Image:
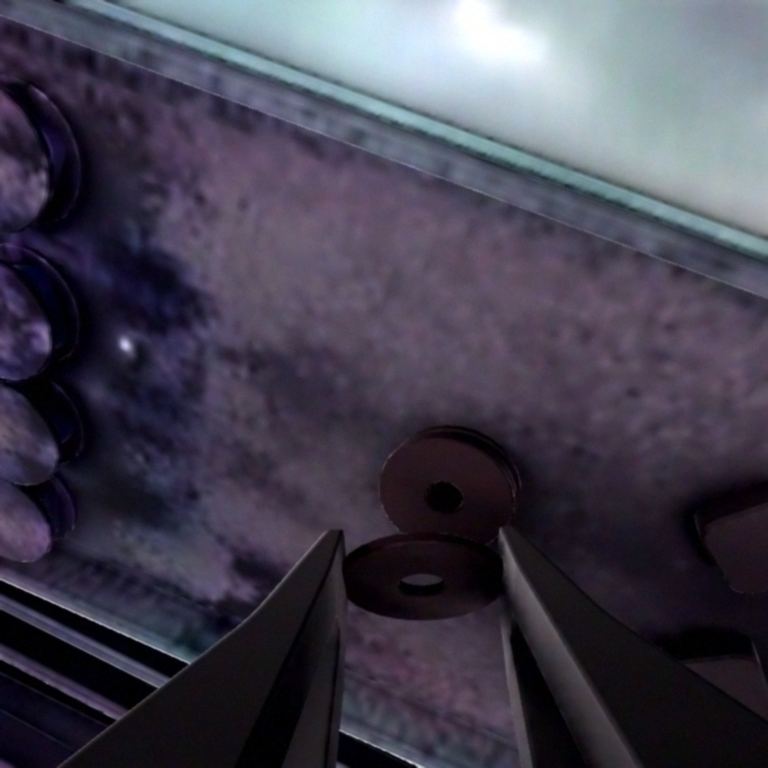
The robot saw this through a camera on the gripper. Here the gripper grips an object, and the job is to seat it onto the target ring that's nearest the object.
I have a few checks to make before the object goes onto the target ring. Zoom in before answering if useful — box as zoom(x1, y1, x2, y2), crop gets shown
zoom(240, 410, 590, 760)
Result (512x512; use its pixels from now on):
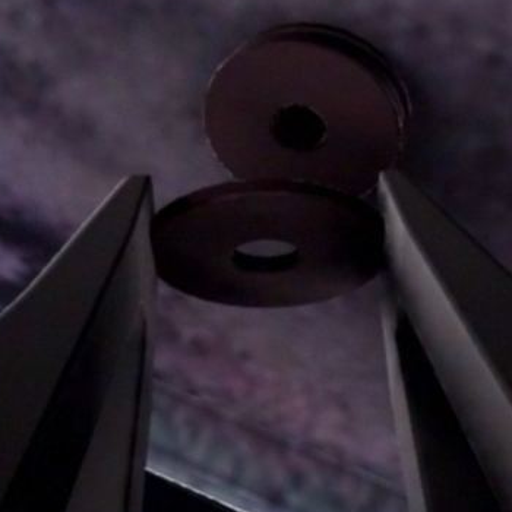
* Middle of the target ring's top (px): [298, 129]
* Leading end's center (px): [266, 240]
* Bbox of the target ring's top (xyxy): [202, 42, 400, 209]
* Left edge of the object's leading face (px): [144, 233]
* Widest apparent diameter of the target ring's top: 201 px
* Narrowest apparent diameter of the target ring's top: 161 px
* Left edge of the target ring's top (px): [202, 101]
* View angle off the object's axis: 63°
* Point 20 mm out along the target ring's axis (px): [273, 221]
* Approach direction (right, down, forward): [0.24, -0.43, 0.87]
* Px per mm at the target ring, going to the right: 6.9

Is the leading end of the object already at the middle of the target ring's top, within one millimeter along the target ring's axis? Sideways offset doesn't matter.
No
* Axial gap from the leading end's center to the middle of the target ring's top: 0.0262 m
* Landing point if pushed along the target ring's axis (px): [299, 115]

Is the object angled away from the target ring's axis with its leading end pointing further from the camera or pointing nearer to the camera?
Nearer

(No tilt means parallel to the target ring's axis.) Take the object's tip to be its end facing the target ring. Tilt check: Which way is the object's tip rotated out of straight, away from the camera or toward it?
The tip is rotated 18° toward the camera.

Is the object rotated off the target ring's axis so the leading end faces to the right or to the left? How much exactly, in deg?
Left, 16°

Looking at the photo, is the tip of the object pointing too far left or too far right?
It's pointing too far left.

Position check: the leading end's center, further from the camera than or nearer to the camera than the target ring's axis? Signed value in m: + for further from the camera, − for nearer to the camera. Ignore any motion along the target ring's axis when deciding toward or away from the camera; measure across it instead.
-0.0024

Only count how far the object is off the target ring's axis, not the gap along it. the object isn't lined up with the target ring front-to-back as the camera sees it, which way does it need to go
back, away from the camera
